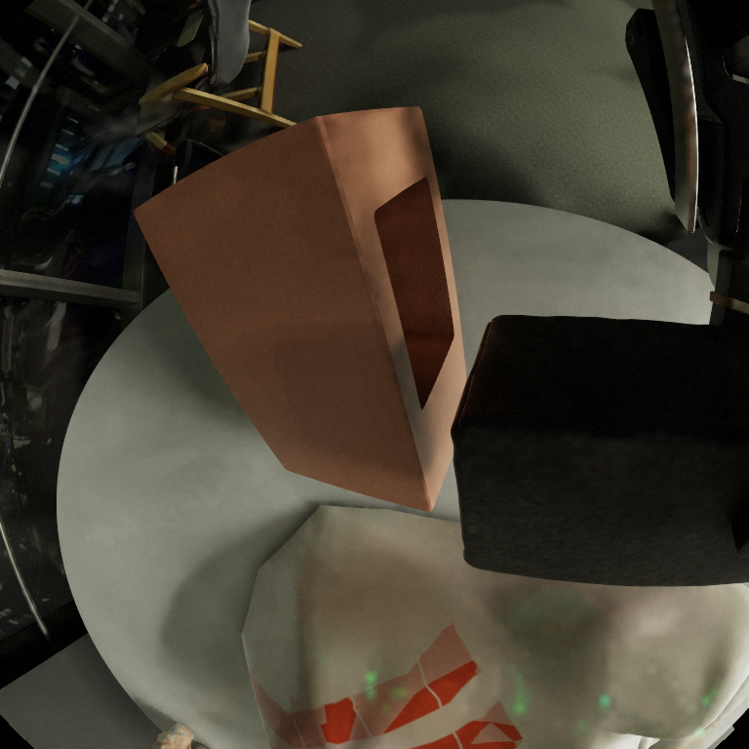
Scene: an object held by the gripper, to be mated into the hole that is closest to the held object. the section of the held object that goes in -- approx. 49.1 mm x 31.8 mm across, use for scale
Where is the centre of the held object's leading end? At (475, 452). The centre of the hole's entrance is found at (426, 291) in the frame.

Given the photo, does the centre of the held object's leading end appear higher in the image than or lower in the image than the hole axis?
Lower
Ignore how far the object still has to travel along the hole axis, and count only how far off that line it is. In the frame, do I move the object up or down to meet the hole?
up
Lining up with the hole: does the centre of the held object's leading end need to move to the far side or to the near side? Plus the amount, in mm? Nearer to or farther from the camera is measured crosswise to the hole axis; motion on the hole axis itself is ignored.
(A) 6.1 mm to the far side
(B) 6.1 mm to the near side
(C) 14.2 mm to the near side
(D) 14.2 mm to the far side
A
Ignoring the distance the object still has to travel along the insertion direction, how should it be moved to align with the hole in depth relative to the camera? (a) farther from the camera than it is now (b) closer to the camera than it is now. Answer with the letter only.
a
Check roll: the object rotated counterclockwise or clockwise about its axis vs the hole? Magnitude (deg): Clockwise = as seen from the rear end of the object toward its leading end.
Clockwise, 6°
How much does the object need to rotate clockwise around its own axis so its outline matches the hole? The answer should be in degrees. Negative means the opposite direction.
-6
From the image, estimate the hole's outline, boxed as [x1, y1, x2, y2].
[372, 175, 454, 412]
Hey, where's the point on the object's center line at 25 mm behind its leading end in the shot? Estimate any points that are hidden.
(594, 463)
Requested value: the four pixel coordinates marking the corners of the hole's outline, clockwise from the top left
(372, 211), (427, 175), (454, 336), (421, 412)
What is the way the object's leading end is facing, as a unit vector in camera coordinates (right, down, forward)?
[-0.88, -0.05, 0.47]
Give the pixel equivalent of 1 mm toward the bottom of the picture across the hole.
4.1
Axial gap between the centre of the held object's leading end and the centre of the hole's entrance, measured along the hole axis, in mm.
16.6 mm
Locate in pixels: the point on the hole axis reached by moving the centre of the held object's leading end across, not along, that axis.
(495, 292)
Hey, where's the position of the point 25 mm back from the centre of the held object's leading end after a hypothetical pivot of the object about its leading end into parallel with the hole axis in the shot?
(593, 469)
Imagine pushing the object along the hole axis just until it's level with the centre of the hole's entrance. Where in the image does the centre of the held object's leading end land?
(403, 439)
